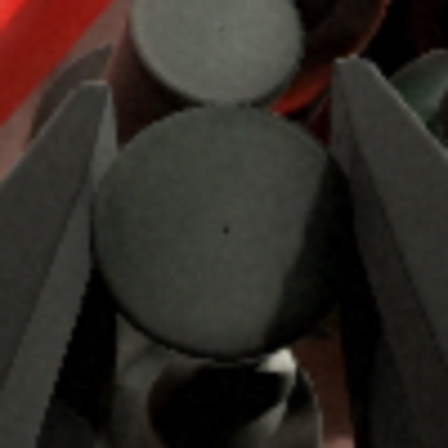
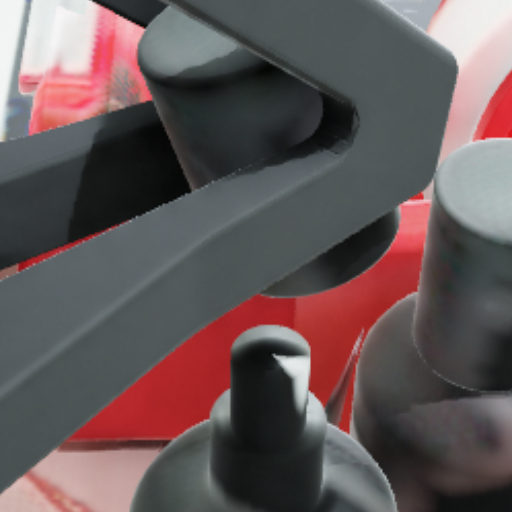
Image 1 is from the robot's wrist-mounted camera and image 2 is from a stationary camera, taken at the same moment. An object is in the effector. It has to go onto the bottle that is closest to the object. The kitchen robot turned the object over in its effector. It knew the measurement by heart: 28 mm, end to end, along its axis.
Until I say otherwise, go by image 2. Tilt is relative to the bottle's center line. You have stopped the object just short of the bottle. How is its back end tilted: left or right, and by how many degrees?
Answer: Left, 19°

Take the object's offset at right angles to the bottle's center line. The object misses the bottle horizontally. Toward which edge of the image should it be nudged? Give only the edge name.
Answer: left

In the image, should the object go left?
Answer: Yes

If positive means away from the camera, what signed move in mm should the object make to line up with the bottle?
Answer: -9.3 mm

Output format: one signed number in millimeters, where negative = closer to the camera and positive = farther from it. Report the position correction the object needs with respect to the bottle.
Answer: -9.3

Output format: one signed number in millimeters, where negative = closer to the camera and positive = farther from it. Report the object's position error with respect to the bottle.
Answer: 9.3

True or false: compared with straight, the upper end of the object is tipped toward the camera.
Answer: False

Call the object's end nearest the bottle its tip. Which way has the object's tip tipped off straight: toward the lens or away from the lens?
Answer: Toward the lens, by 4°.
